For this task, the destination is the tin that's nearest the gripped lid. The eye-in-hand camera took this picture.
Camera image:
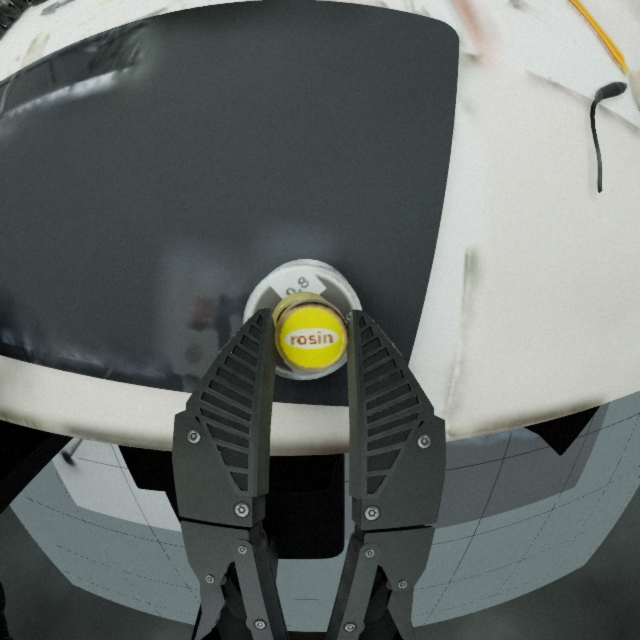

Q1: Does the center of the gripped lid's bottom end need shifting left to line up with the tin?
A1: yes
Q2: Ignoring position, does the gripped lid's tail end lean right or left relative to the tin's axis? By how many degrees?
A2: left, 1 degree
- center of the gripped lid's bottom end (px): (312, 333)
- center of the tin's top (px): (302, 329)
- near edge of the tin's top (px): (305, 299)
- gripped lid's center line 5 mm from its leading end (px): (311, 336)
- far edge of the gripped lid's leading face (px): (309, 365)
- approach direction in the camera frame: [-0.01, -0.25, 0.97]
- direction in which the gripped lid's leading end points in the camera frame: [0.00, -0.26, 0.96]
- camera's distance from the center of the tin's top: 13.5 cm
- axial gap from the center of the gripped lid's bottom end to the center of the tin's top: 3 mm
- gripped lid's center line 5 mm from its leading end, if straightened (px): (311, 336)
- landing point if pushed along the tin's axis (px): (312, 331)
